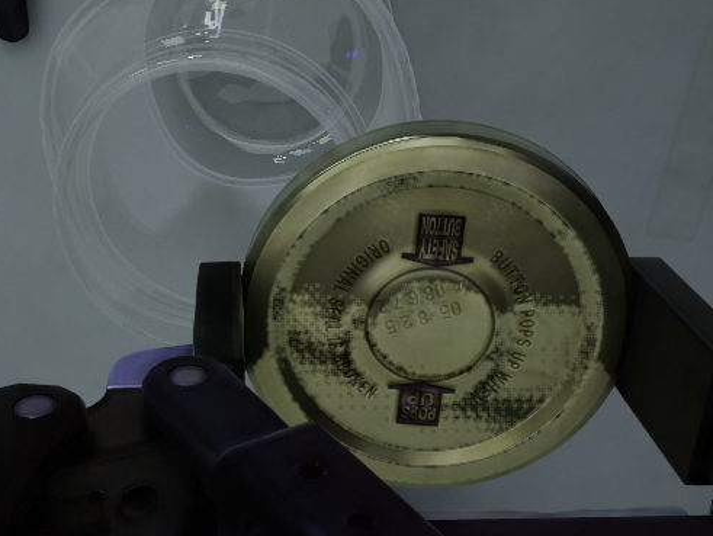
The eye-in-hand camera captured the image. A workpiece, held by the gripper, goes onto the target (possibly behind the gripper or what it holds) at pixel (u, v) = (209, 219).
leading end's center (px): (427, 305)
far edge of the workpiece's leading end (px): (410, 462)
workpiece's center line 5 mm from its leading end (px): (429, 317)
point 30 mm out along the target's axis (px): (185, 286)
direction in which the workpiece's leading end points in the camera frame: [0.10, -0.42, 0.90]
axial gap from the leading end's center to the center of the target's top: 6.4 mm
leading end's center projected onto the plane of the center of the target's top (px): (424, 290)

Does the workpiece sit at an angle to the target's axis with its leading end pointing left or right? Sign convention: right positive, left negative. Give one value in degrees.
1

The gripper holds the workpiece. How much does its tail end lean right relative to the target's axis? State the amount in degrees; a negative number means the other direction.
-1

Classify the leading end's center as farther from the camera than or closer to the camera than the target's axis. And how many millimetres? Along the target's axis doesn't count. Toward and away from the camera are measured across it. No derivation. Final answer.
12.1 mm farther

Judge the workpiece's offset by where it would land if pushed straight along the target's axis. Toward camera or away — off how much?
12.1 mm away from the camera.
